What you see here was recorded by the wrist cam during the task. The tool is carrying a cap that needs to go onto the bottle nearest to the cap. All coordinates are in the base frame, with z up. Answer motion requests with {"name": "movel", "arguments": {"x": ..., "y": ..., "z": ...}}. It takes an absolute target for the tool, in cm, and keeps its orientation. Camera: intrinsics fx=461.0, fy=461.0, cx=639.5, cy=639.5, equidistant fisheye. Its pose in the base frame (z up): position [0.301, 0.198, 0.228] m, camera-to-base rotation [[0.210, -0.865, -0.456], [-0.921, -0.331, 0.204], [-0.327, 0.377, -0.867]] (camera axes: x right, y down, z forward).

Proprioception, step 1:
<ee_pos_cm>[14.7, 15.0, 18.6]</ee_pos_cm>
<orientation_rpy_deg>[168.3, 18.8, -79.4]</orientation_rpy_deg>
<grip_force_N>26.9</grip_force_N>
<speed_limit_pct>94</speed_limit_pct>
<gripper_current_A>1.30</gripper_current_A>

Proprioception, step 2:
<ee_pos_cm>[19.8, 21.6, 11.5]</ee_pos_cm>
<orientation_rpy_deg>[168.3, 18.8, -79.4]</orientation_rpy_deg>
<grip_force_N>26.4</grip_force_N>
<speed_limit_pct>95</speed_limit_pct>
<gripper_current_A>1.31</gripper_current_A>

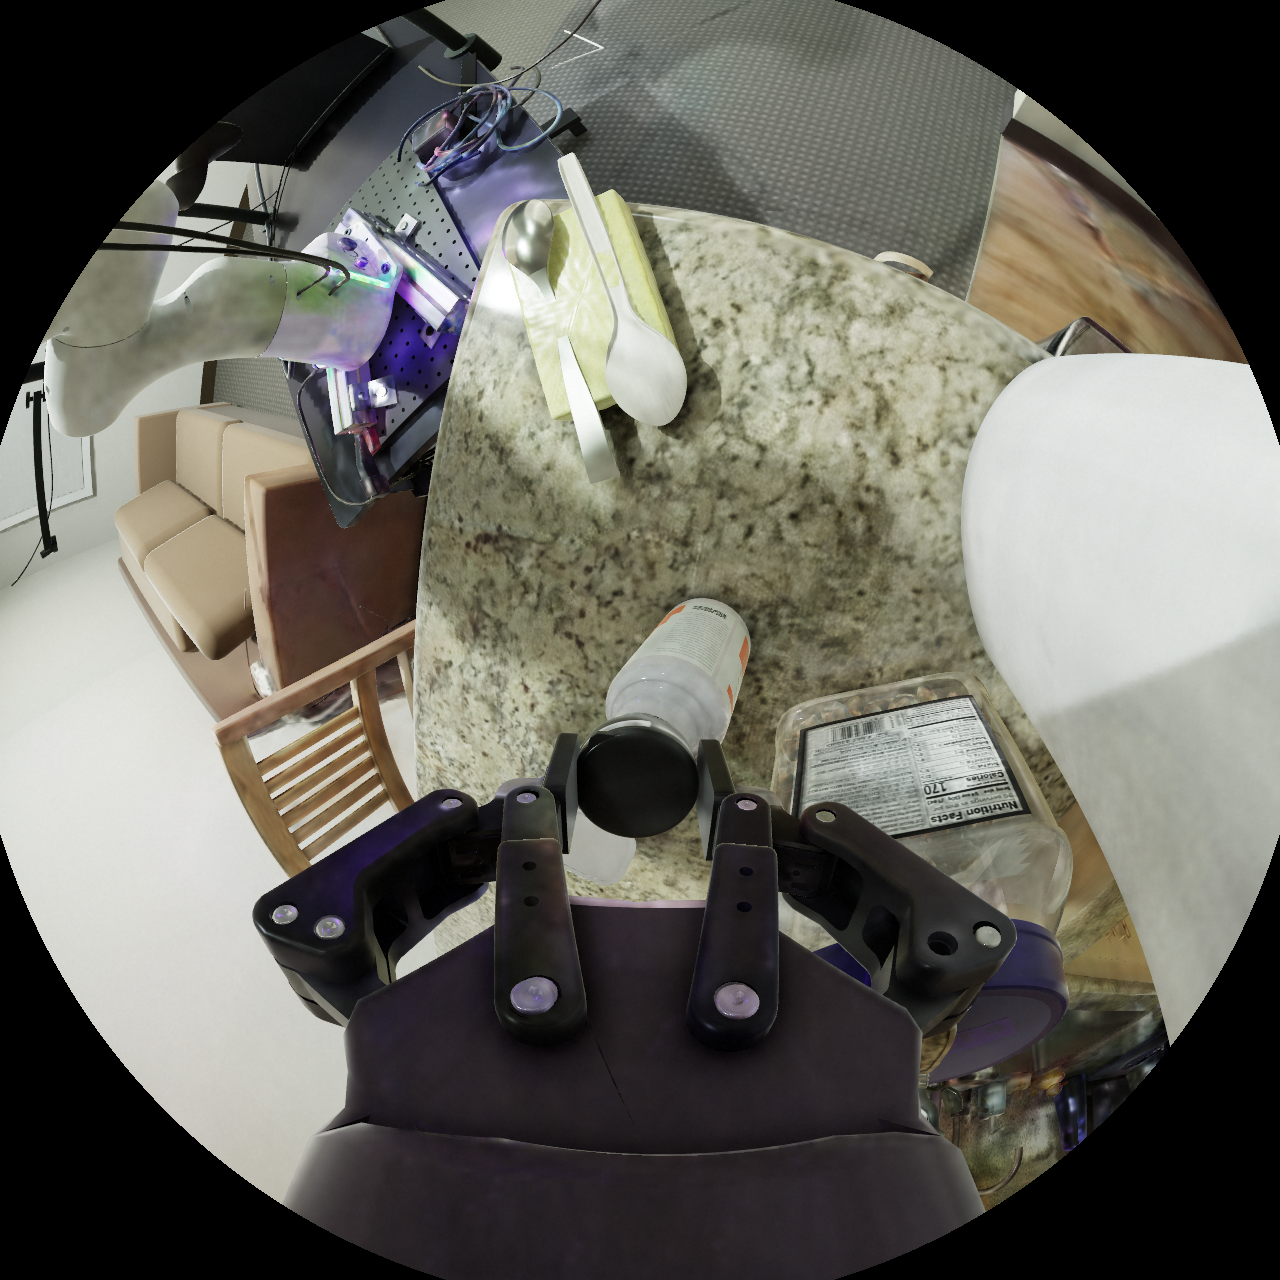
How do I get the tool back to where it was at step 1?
{"name": "movel", "arguments": {"x": 14.7, "y": 15.0, "z": 18.6}}

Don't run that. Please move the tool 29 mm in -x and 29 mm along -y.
{"name": "movel", "arguments": {"x": 16.9, "y": 18.7, "z": 11.5}}

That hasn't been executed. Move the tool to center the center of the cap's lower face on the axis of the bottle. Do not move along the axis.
{"name": "movel", "arguments": {"x": 19.9, "y": 21.6, "z": 11.5}}
